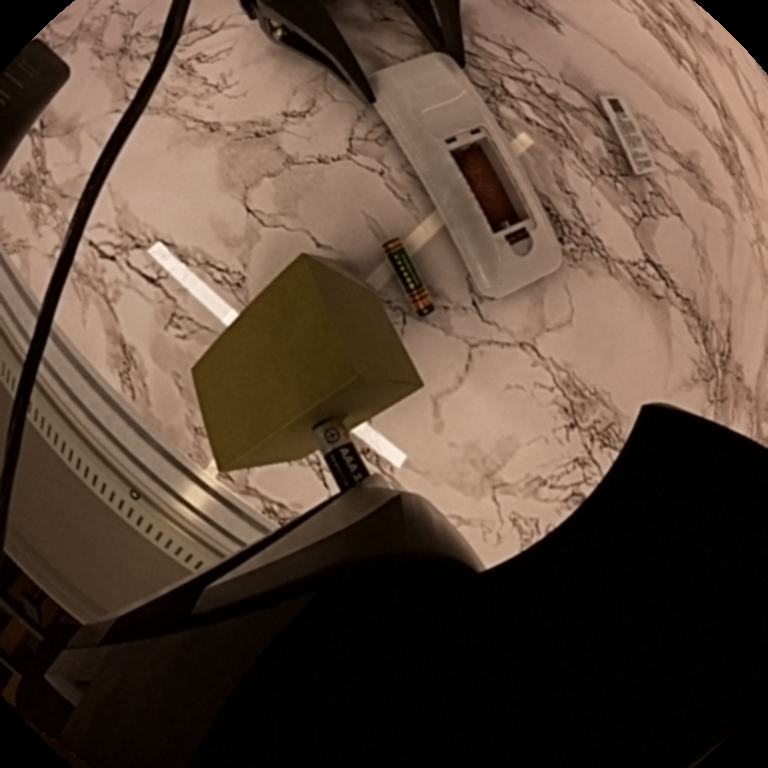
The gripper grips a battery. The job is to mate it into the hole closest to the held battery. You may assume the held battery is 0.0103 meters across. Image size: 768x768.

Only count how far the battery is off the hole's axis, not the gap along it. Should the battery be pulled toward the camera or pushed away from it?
pushed
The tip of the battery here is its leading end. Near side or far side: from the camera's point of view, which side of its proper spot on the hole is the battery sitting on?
Near side
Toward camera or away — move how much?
9 mm away from the camera.
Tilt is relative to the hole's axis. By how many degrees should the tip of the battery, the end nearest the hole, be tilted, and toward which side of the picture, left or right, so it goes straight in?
4° to the right
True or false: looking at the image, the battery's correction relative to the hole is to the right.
True
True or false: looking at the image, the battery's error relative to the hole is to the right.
False
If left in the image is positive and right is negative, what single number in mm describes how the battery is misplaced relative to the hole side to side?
+2 mm
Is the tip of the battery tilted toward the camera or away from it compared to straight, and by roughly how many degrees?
Away from the camera, 3°
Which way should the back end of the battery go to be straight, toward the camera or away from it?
Away from the camera, by 3°.
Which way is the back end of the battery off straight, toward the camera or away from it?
Toward the camera, by 3°.
